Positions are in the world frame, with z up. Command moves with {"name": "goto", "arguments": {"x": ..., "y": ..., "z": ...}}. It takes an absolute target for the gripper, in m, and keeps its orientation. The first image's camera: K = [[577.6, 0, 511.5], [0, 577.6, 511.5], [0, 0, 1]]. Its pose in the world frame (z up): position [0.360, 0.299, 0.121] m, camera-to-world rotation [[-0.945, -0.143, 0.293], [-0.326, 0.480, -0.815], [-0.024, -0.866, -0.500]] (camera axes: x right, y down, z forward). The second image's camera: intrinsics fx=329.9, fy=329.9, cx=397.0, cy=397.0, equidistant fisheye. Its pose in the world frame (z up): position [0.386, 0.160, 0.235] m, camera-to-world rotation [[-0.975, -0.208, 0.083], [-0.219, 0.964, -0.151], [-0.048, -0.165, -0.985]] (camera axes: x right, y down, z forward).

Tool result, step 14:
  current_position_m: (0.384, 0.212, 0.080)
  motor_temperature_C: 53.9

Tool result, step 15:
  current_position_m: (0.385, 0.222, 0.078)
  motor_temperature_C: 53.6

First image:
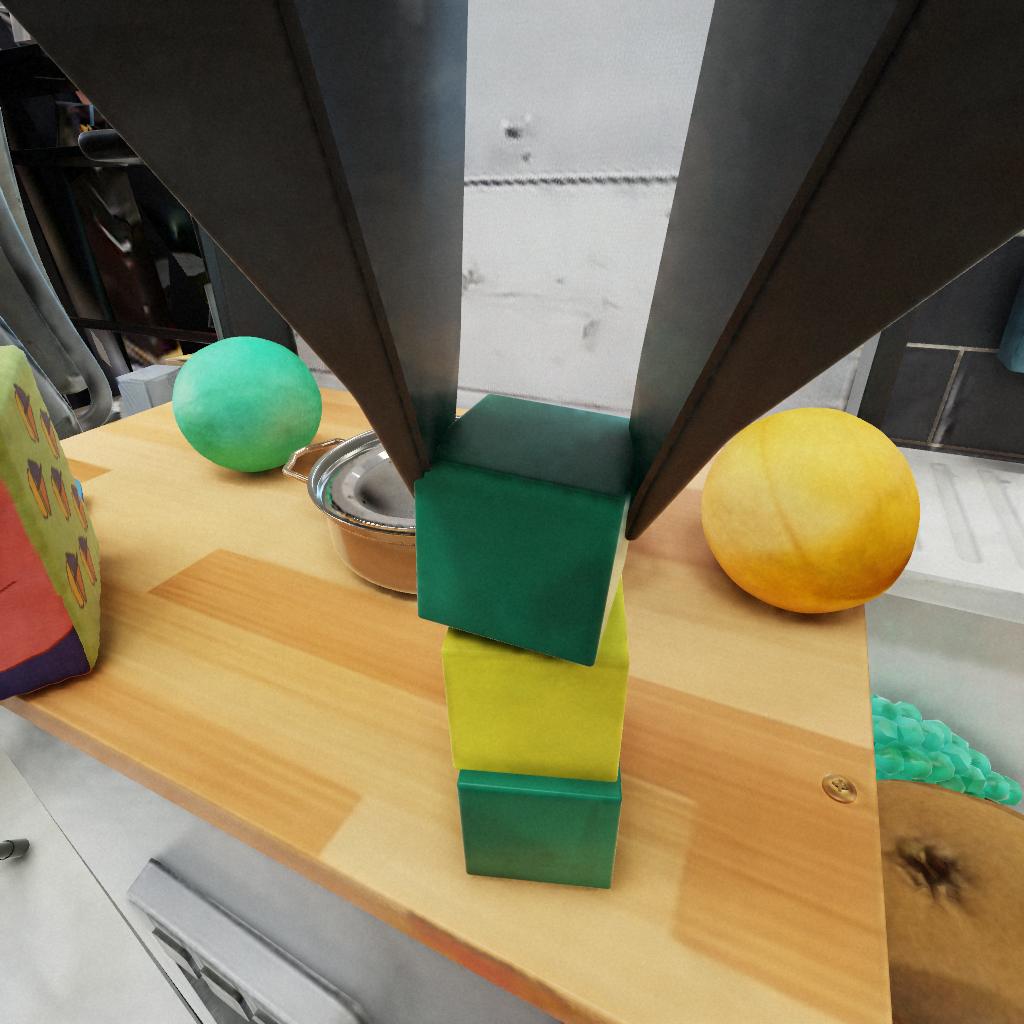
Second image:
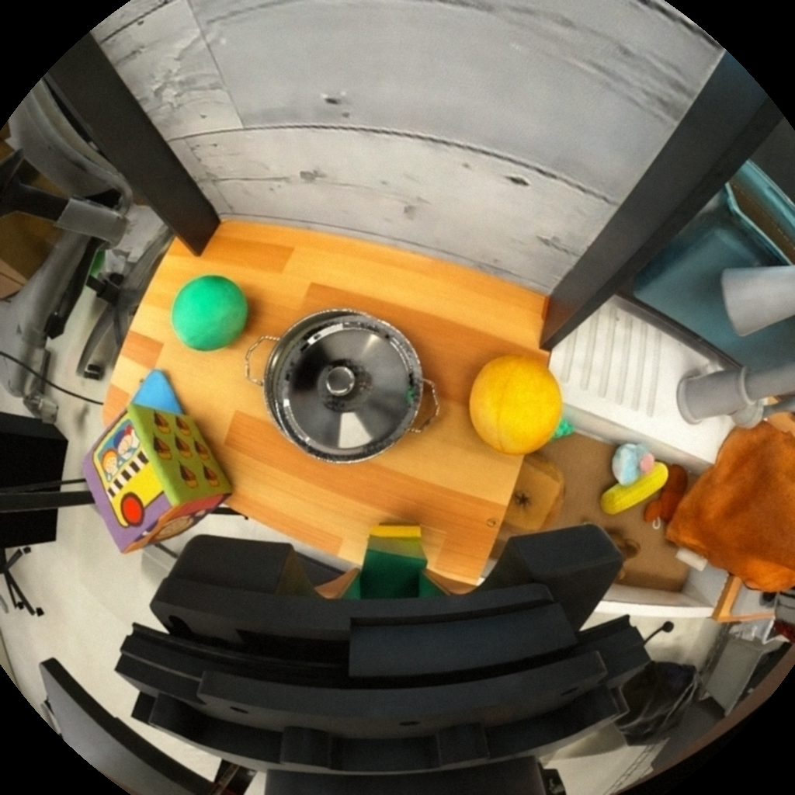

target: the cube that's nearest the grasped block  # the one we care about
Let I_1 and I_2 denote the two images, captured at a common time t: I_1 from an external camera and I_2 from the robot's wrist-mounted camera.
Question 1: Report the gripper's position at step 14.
(0.384, 0.212, 0.080)
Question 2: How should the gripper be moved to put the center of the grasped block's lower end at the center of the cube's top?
{"name": "goto", "arguments": {"x": 0.383, "y": 0.221, "z": 0.076}}
